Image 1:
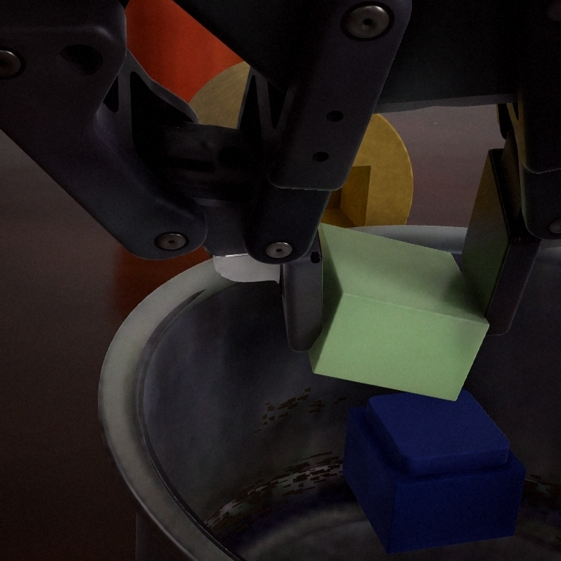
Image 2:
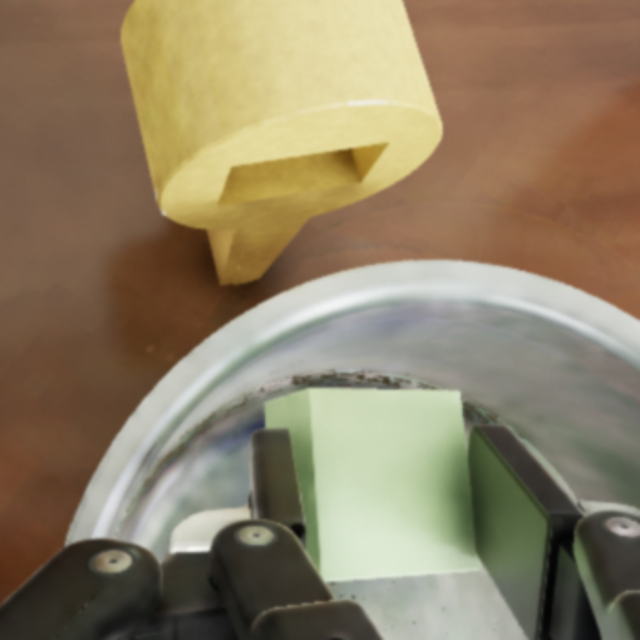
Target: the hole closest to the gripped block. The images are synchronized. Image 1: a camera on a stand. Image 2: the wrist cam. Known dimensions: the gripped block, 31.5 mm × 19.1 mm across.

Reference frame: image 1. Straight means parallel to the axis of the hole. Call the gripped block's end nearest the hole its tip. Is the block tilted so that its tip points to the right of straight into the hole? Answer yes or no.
yes

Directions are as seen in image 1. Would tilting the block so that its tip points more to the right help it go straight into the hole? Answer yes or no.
no

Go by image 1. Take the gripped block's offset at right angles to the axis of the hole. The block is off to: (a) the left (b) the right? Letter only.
a

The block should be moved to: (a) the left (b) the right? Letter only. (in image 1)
b

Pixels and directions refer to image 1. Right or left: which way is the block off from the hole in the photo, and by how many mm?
Left, 1 mm

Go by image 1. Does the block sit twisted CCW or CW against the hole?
It sits twisted 13.1° CW.

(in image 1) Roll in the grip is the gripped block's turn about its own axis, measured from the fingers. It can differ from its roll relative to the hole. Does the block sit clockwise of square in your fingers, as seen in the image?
Yes

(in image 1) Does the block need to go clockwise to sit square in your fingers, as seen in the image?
No

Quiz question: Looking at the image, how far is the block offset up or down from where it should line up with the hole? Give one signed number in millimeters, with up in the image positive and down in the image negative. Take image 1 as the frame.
+3 mm
